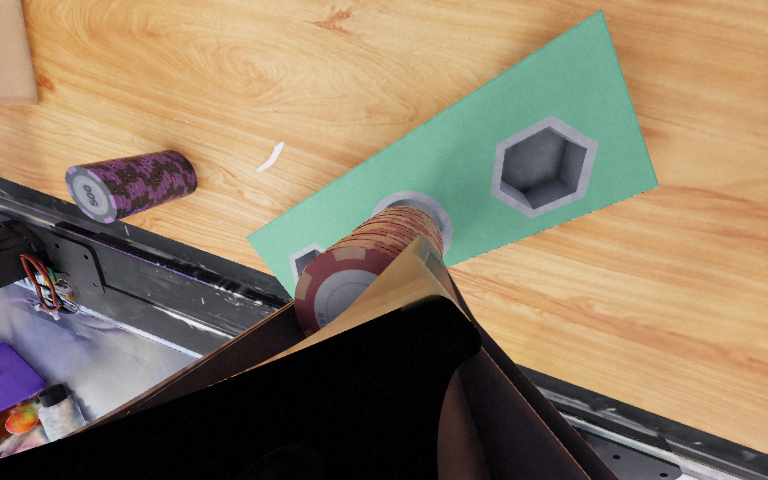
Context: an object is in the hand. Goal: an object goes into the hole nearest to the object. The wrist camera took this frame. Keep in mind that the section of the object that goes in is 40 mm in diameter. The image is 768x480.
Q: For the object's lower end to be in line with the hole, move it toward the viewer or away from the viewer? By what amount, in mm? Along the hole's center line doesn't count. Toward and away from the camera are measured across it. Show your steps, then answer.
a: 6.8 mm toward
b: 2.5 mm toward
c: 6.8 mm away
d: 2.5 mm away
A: Leading end at x=402, y=245, hole at x=409, y=232
Gap along the axis ≈ 30.9 mm
Pushed straight in, it lands at x=412, y=222
Its miss has a component of 10.5 px toward the viewer
Scale that way ≈ 1.55 px/mm
Offset = 10.5 / 1.55 = 6.8 mm
So: c

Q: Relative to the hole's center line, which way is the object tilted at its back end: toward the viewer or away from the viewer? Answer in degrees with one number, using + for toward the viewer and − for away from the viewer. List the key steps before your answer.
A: If it were straight, the object would be seen about 29° from end-on
It's seen about 20° from end-on
Its back end leans 29 - 20 = 9° toward the viewer, so its leading end points away from the viewer
So: 9

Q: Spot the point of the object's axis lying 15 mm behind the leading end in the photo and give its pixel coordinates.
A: x=396, y=255

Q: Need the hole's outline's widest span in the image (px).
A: 69 px

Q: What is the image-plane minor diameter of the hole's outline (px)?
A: 61 px

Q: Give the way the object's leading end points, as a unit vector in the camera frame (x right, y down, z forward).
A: [0.24, -0.27, 0.93]

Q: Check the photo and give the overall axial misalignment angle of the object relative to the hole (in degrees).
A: 10 degrees
